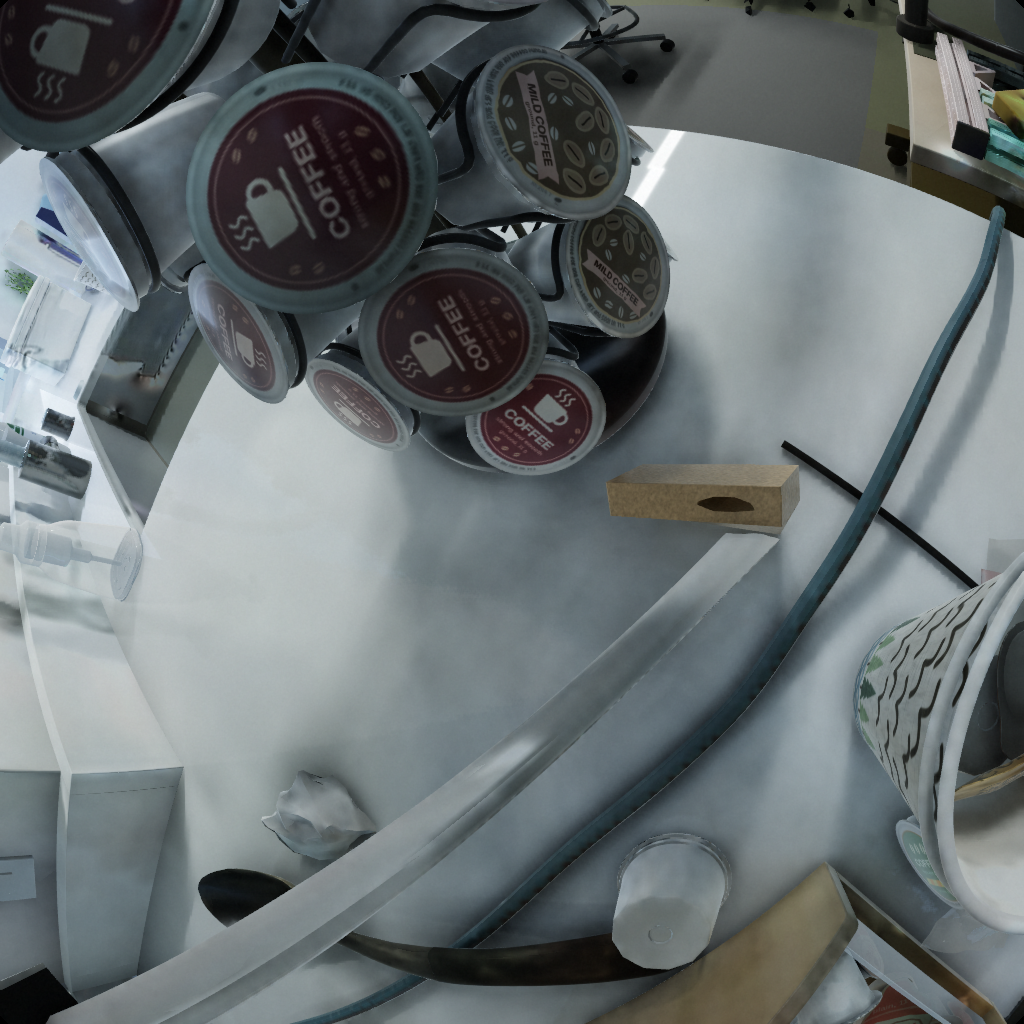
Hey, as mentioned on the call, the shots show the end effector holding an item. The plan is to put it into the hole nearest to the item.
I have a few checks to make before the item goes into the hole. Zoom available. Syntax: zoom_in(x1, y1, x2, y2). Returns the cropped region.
zoom_in(660, 430, 890, 660)
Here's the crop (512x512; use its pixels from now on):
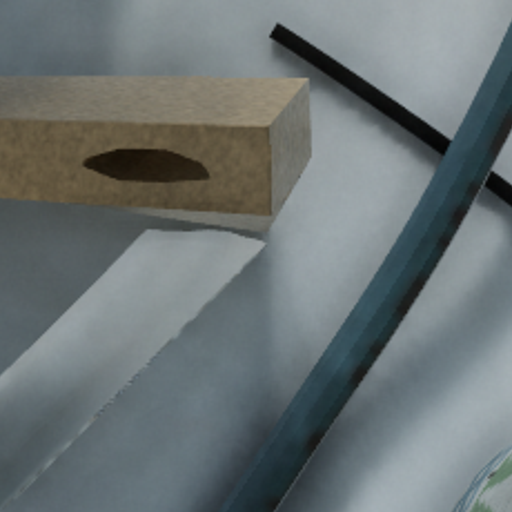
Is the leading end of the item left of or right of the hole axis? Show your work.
Leading end at (206, 233), hole at (144, 165)
Gap along the axis ≈ 2.3 mm
Pushed straight in, it lands at (211, 227)
Its miss has a component of 78.7 px right
Scale that way ≈ 7.49 px/mm
Offset = 78.7 / 7.49 = 10.5 mm
So: right
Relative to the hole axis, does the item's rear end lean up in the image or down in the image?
up
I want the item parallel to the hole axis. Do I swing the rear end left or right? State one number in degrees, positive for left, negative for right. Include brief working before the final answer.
Leading end at (206, 233)
50 mm back along its center line: (67, 415)
If it were straight, that would be at (36, 429)
The difference has a component of 27.6 px right
At about 10.79 px/mm, that's 27.6 / 10.79 = 2.6 mm
Its rear end leans asin(2.6 / 50) = 3° that way, so its leading end points left
So: +3
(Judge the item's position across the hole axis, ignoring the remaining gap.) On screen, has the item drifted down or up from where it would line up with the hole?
Down
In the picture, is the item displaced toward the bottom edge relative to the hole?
Yes
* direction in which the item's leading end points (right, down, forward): [0.64, -0.27, 0.72]
